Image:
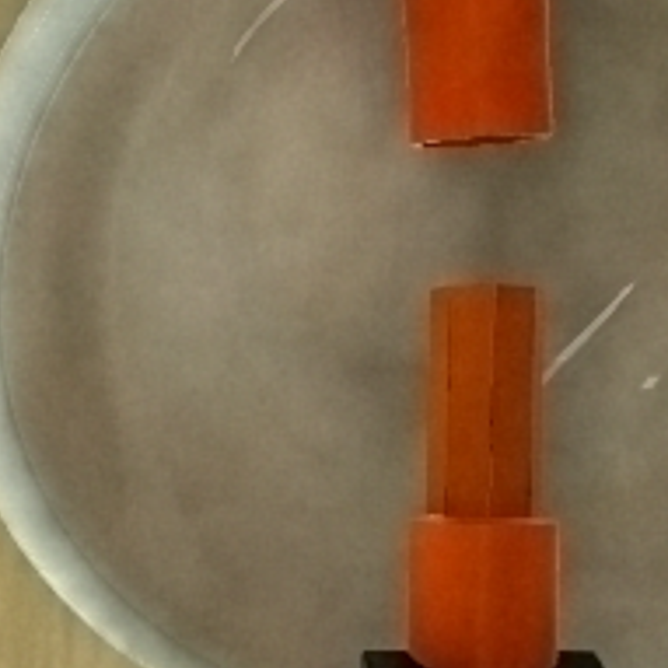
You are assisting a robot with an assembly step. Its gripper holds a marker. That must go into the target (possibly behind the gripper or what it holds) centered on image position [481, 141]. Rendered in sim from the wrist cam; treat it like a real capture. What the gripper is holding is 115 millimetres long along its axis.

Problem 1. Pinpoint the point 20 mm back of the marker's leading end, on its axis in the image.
[484, 460]
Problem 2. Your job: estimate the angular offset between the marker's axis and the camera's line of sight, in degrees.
84
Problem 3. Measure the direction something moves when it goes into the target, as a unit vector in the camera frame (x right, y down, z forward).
[-0.07, -0.98, -0.17]
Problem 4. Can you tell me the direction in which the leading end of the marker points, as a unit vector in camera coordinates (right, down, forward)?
[0.01, -1.00, -0.05]
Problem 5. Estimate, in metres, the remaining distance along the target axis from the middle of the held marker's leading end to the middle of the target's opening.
0.0177 m
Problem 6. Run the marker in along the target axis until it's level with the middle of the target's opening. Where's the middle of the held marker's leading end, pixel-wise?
[480, 135]
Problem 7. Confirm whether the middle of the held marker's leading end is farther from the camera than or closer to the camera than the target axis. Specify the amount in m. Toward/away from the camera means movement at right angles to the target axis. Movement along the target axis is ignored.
Unclear from this view: probably between 0.0330 m closer and 0.0070 m closer. A closer look or another angle would help.
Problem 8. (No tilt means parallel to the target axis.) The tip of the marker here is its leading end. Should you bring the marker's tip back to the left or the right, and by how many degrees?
The left, 4°
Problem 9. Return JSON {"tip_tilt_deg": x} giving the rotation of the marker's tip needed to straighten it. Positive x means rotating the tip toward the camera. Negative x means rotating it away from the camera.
{"tip_tilt_deg": 8}
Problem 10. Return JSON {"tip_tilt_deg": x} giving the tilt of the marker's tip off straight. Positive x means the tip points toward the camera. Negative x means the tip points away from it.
{"tip_tilt_deg": -8}
